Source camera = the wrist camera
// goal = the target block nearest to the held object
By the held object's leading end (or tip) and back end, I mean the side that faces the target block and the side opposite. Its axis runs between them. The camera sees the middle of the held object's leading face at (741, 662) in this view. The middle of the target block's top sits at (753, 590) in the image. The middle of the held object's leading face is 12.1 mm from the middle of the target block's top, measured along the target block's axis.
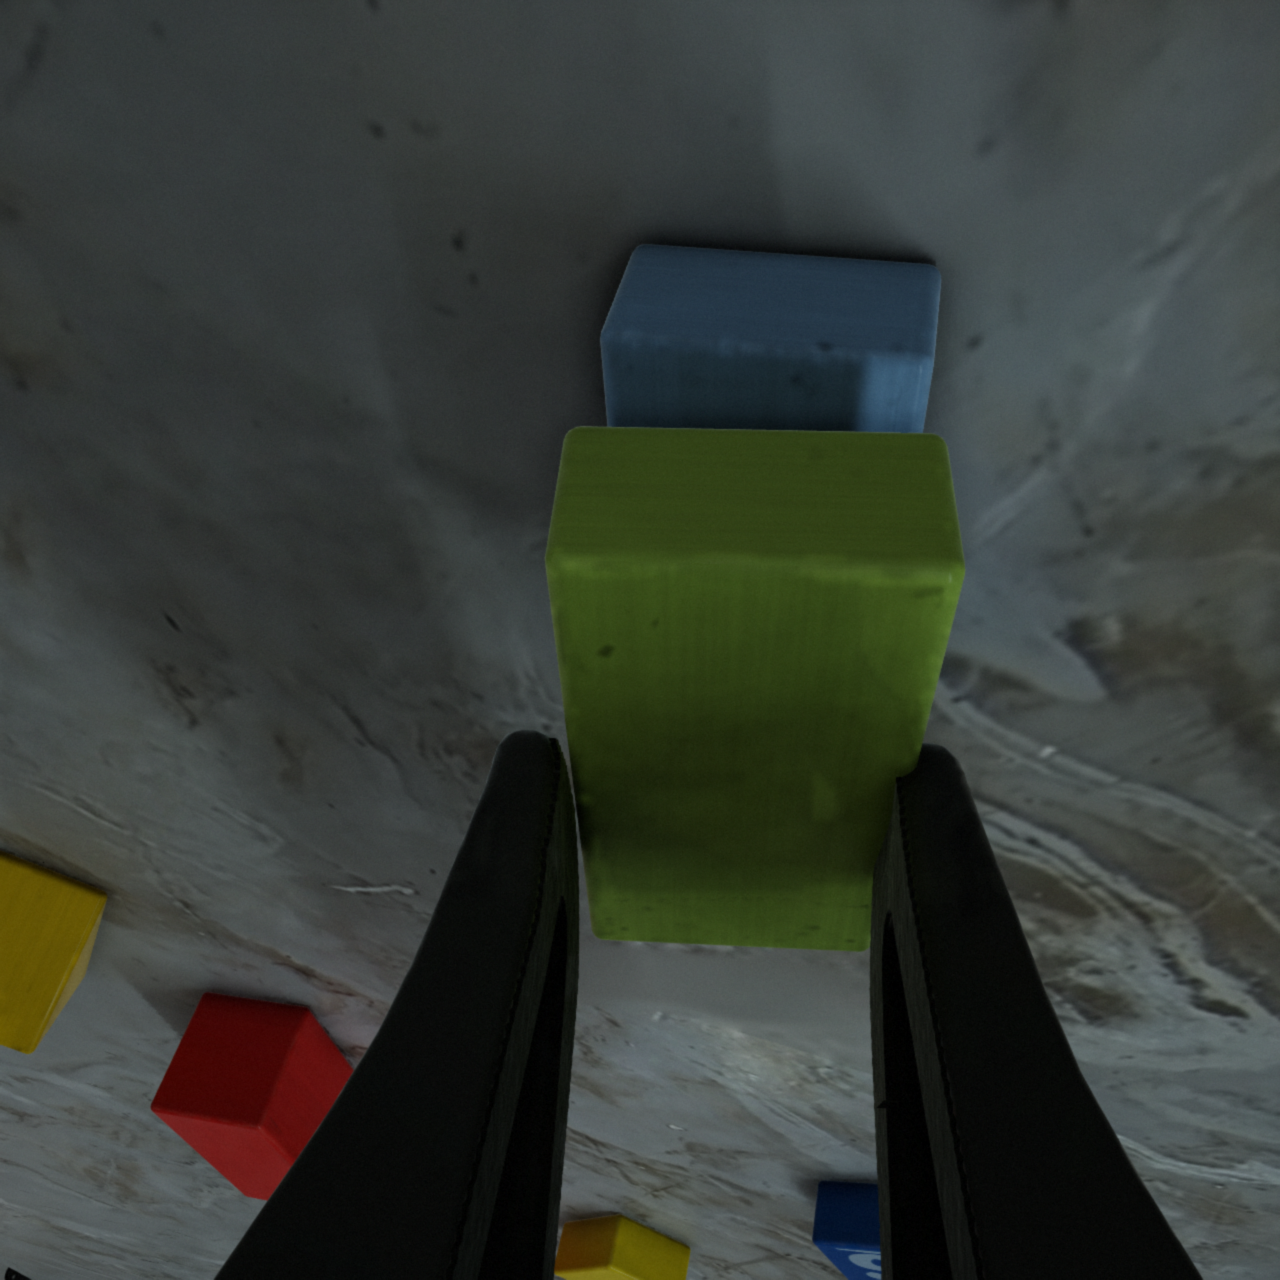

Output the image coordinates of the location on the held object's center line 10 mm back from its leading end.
(740, 749)
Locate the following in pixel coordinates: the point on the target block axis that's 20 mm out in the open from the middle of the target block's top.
(721, 745)
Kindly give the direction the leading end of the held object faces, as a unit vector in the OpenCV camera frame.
[0.06, -0.76, 0.64]
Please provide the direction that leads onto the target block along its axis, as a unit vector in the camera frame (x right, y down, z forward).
[0.21, -0.74, 0.64]
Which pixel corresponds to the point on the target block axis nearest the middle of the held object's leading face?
(735, 680)
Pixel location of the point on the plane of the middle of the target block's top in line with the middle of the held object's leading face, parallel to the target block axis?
(759, 572)
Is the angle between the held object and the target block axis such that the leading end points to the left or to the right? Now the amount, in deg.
8° left
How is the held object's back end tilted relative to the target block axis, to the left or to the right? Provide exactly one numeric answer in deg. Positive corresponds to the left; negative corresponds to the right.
-8
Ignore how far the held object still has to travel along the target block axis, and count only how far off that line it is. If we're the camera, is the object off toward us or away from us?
toward us
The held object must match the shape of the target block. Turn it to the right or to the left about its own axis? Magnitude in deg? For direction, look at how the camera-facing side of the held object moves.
1° left
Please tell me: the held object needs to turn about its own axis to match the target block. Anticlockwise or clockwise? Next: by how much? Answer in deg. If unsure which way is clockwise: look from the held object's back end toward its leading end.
1° anticlockwise
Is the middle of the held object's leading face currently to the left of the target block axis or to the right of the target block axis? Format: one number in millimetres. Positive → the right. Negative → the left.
0.3
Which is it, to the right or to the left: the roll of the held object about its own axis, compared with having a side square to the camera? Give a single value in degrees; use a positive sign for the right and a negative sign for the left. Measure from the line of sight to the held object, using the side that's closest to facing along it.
1
